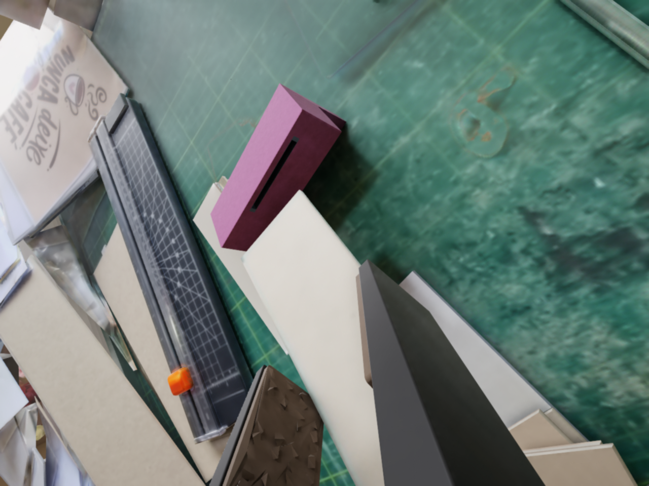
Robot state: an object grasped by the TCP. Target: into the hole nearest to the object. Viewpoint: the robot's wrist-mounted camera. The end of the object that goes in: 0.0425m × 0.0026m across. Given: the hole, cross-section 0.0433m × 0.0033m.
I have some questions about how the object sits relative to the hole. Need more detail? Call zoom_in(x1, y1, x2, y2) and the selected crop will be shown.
zoom_in(130, 20, 530, 420)
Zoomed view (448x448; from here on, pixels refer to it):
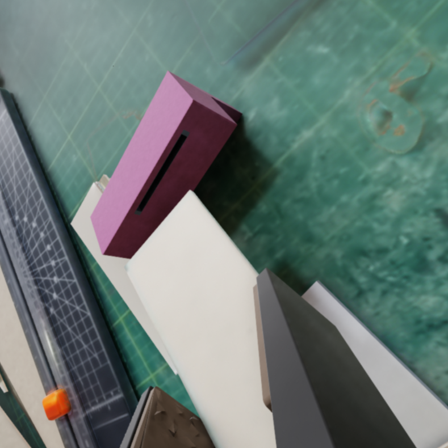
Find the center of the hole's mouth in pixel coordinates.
(160, 175)
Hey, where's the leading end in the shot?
(156, 229)
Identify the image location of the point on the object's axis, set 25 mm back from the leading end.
(184, 273)
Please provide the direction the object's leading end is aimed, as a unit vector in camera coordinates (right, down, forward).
[-0.49, -0.65, 0.58]
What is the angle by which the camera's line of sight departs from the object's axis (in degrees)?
46 degrees
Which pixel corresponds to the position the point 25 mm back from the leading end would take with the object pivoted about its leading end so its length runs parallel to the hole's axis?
(178, 275)
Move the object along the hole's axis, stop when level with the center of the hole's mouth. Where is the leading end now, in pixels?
(134, 183)
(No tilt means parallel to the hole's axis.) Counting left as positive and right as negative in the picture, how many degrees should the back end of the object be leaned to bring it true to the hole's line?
5°
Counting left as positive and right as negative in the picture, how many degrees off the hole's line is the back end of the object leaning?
-5°
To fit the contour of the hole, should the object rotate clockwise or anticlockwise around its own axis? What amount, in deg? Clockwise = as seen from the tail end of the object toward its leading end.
anticlockwise, 11 degrees
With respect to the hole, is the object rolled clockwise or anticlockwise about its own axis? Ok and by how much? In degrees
clockwise, 11 degrees
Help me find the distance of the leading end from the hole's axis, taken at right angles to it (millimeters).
12 mm
